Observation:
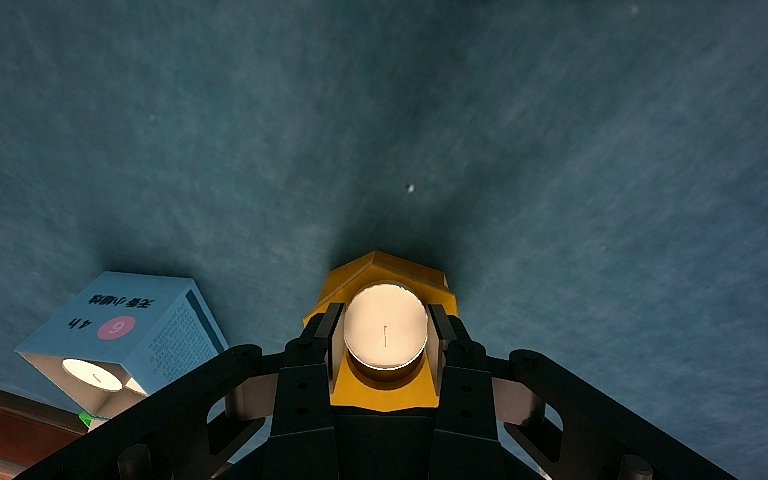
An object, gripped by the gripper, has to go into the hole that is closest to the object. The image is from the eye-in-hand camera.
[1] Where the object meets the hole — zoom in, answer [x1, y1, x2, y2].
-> [240, 200, 490, 450]
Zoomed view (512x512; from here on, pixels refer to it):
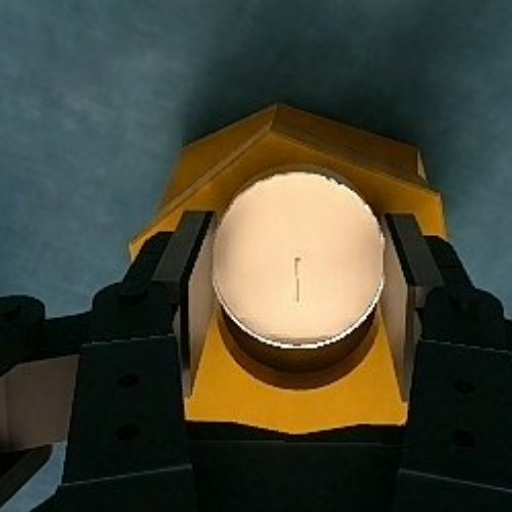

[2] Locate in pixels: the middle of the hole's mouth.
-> (298, 308)

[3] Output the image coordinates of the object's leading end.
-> (298, 243)

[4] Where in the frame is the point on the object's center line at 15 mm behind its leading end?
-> (298, 260)

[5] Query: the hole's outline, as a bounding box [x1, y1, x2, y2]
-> [215, 226, 381, 390]

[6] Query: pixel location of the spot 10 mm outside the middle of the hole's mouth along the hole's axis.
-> (298, 324)

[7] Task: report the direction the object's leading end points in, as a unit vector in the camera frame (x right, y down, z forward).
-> [0.01, -0.02, 1.00]

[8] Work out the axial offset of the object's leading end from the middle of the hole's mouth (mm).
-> 4.6 mm

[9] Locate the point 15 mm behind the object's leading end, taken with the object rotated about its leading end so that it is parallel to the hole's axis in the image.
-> (298, 261)

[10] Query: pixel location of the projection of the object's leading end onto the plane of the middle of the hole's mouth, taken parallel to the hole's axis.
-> (298, 238)

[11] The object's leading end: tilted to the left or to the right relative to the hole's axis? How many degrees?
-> 0°

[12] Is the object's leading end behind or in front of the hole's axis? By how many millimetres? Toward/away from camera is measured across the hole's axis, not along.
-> In front, 17.3 mm

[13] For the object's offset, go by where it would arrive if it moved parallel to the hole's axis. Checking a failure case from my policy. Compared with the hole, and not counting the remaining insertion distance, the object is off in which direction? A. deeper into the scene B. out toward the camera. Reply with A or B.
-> B

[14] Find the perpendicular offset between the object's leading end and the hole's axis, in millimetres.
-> 17.3 mm
